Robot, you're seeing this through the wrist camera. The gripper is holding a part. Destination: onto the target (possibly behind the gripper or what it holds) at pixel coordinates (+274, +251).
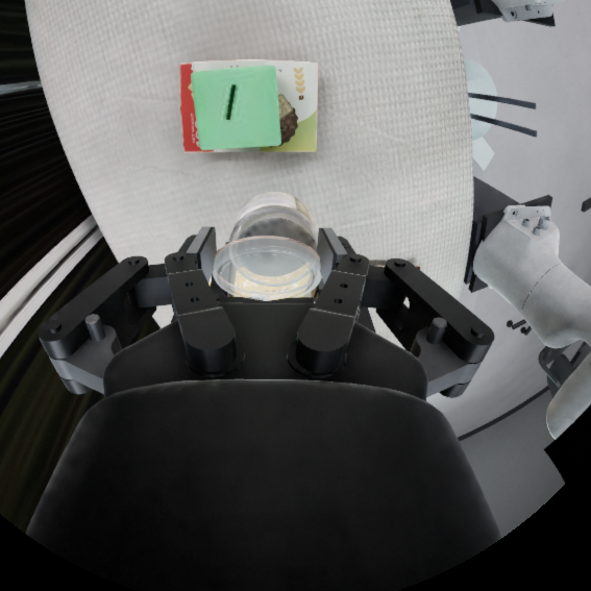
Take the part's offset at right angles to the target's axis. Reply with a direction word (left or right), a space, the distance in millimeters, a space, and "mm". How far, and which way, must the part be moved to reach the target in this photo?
right 4.3 mm
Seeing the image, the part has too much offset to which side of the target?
The left
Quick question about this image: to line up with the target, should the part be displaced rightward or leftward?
It should be displaced rightward.
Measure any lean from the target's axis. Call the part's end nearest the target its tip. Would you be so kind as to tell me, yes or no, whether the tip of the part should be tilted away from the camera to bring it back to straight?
Yes
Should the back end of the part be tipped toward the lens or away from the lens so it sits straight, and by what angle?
Toward the lens, 22°
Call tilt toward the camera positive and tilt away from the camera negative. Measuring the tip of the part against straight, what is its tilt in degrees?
+22°
